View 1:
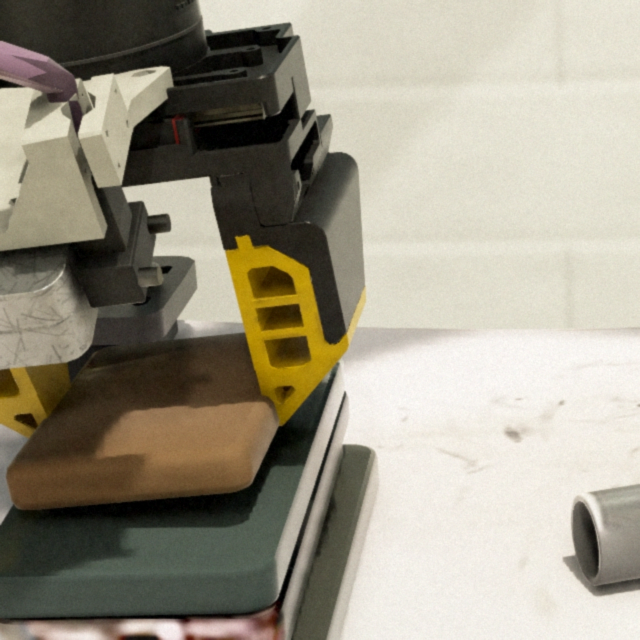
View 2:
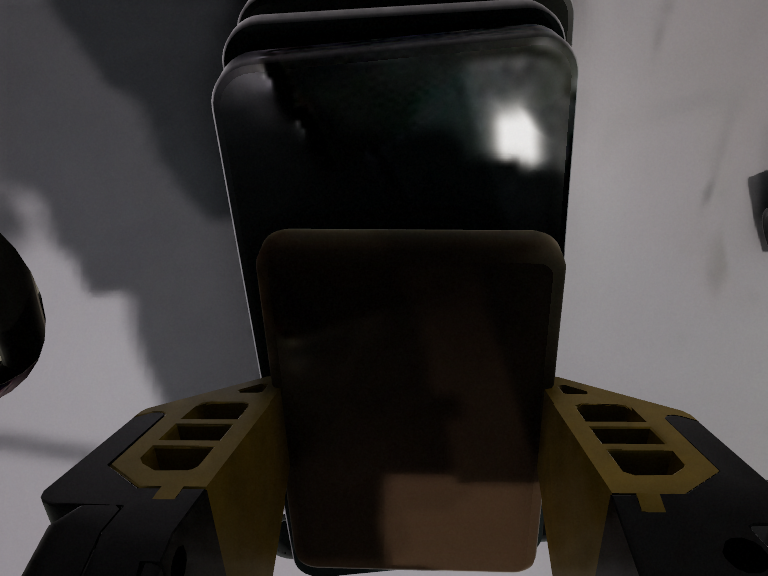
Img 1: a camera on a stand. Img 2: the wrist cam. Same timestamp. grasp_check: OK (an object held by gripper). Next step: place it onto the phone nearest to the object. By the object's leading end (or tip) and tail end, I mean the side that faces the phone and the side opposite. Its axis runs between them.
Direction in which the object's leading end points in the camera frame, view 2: [0.05, -0.50, 0.87]
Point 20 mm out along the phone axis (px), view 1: (169, 379)

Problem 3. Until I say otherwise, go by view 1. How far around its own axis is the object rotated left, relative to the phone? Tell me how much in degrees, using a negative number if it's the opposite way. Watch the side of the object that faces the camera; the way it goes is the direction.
1.4
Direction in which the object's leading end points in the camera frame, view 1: [0.16, 0.94, 0.29]
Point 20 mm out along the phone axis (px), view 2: (416, 419)

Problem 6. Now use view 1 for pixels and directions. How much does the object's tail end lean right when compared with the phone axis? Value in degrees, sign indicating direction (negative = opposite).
-4.9

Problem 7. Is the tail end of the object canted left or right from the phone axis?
Left

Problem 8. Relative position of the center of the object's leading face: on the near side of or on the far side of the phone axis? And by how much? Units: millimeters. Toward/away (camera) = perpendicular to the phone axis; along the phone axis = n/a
Near side, 6 mm

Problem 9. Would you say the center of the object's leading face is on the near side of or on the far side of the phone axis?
Near side
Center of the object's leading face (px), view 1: (170, 434)
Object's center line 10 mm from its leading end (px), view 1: (163, 399)

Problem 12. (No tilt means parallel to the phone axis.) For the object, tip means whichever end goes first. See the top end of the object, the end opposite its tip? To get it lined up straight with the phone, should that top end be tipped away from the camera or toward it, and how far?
Toward the camera, 2.1 degrees.
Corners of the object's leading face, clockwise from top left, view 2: (264, 226), (557, 223), (528, 540), (303, 537)
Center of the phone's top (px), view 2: (409, 365)
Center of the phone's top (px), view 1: (176, 448)
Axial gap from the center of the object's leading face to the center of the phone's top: 7 mm
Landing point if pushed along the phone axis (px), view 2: (410, 385)
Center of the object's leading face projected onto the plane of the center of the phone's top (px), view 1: (172, 457)
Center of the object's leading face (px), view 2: (412, 402)

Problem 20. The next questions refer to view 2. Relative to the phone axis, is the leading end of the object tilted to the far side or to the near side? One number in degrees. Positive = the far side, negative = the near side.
1.3

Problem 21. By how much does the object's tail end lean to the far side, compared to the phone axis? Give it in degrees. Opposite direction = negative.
-1.3
